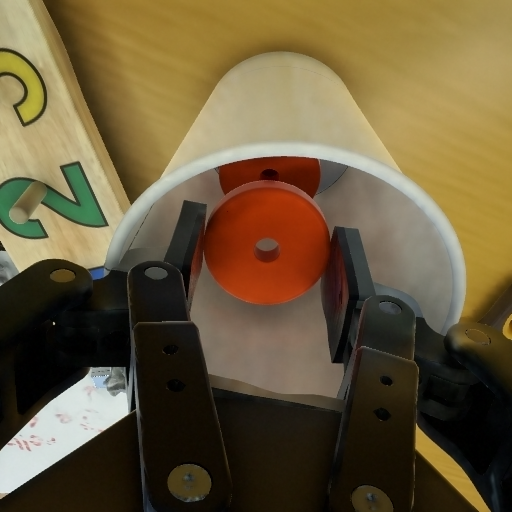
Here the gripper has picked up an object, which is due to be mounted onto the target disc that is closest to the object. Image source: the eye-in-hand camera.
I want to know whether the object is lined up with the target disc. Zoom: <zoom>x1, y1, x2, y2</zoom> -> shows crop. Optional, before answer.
<zoom>110, 50, 410, 350</zoom>
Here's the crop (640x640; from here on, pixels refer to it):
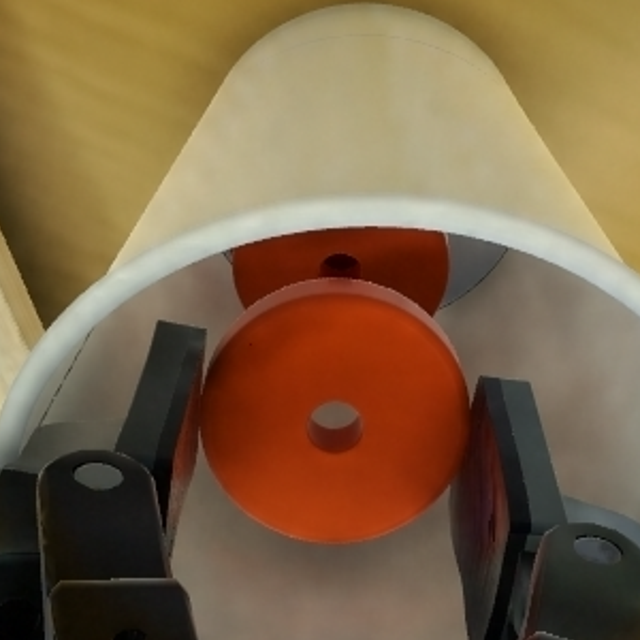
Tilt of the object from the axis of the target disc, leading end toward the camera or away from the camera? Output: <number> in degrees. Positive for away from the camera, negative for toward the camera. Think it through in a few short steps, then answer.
Leading end at (333, 400)
10 mm back along its center line: (335, 428)
If it were straight, that would be at (333, 441)
The difference has a component of 12.4 px toward the camera
At about 5.86 px/mm, that's 12.4 / 5.86 = 2.1 mm
Its rear end leans asin(2.1 / 10) = 12° that way, so its leading end points away from the camera
Final answer: 12
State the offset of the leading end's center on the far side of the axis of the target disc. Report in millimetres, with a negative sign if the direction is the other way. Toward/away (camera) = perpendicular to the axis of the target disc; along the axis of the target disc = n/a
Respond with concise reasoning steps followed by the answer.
Leading end at (333, 400), target disc at (340, 275)
Gap along the axis ≈ 40.2 mm
Pushed straight on, it lands at (336, 265)
Its miss has a component of 10.4 px toward the camera
Scale that way ≈ 5.18 px/mm
Offset = 10.4 / 5.18 = 2.0 mm
Final answer: -2.0
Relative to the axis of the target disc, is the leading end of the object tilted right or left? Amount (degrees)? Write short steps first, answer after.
Leading end at (333, 400)
10 mm back along its center line: (335, 428)
If it were straight, that would be at (333, 441)
The difference has a component of 1.7 px right
At about 7.3 px/mm, that's 1.7 / 7.3 = 0.2 mm
Its rear end leans asin(0.2 / 10) = 1° that way, so its leading end points left
Final answer: Left, 1 deg
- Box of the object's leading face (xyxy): [205, 275, 463, 514]
